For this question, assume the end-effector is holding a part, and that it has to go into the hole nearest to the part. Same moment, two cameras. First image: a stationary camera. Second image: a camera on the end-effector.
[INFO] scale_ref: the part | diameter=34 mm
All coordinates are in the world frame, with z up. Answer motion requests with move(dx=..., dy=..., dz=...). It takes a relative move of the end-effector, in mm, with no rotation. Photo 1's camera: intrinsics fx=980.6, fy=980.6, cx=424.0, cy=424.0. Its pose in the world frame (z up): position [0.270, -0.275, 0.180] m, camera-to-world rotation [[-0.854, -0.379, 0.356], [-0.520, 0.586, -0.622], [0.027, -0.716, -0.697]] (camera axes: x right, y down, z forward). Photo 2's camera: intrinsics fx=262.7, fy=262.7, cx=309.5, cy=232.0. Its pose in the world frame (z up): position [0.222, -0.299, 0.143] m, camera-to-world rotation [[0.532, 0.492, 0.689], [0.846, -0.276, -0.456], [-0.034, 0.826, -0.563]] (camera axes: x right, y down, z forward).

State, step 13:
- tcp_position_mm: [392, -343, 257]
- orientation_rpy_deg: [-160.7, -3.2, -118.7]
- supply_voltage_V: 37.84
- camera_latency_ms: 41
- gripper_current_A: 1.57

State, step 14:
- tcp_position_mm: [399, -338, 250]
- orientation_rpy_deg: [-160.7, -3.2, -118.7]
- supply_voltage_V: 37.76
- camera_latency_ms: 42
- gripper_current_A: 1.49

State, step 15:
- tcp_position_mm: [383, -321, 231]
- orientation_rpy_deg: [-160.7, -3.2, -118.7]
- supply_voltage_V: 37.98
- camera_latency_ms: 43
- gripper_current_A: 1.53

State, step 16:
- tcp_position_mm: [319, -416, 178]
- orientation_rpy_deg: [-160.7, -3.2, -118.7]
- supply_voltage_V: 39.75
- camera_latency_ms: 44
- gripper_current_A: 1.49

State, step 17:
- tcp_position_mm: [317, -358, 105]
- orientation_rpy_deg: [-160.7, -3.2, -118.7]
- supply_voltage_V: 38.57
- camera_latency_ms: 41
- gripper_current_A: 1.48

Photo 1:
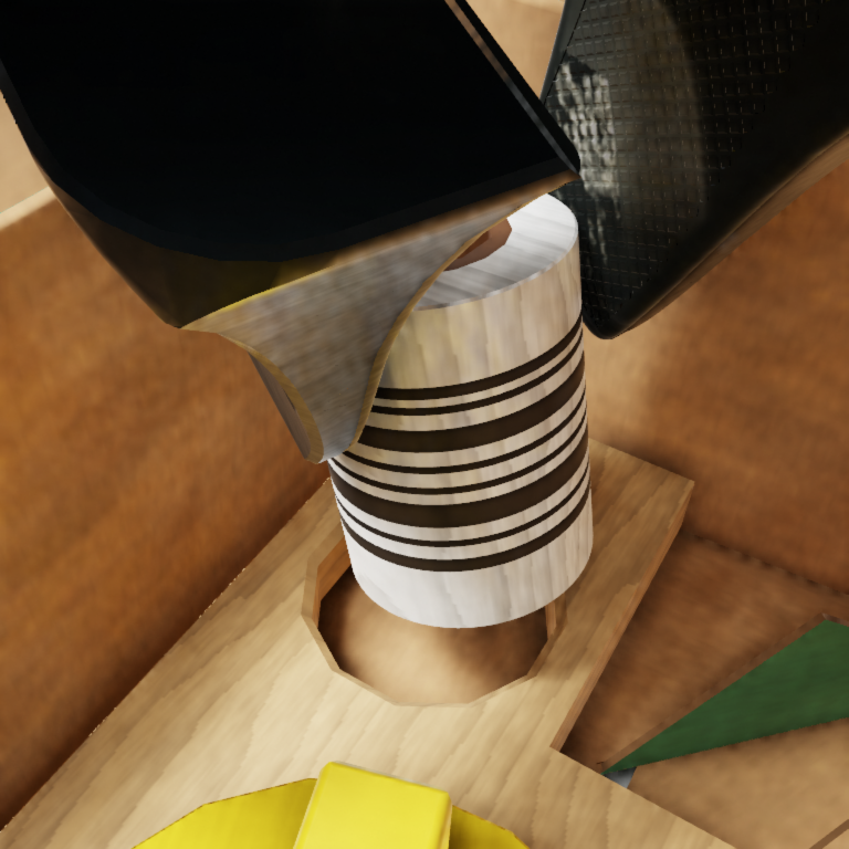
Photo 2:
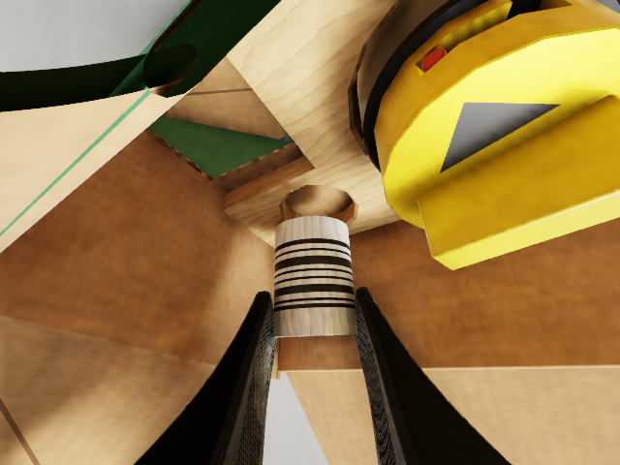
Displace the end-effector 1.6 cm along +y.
move(dx=0, dy=16, dz=0)
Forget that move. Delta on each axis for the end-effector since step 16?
[-2, 58, -73]
